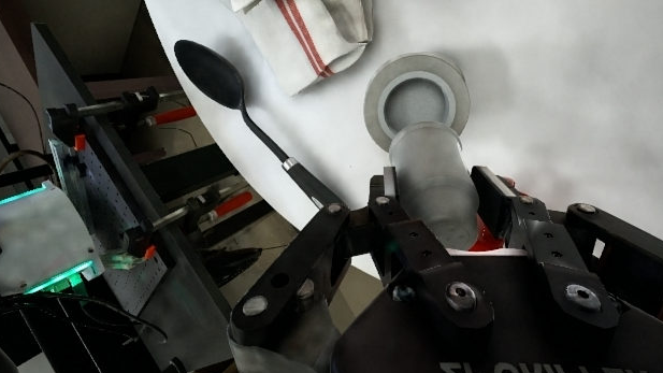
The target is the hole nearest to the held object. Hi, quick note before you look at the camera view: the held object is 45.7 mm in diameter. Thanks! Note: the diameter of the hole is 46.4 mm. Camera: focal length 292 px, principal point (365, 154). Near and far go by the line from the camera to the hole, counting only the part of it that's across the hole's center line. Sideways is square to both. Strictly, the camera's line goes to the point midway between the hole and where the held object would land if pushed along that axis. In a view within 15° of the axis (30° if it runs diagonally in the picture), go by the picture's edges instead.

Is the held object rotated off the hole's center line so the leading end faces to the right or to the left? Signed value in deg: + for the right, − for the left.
6
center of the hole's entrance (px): (416, 110)

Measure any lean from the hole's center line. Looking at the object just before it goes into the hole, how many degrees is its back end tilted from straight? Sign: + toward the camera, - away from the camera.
-10°

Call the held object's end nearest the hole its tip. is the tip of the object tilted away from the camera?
no
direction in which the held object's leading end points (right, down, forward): [0.04, -0.55, 0.83]
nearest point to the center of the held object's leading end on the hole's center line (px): (423, 122)
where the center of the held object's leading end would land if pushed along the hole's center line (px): (417, 137)
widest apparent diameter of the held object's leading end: 72 px
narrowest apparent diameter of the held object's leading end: 59 px

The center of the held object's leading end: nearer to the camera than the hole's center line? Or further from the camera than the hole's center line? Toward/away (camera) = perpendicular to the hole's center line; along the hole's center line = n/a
further

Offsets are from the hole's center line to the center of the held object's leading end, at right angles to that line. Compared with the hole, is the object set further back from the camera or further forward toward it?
Further back
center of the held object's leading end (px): (424, 151)
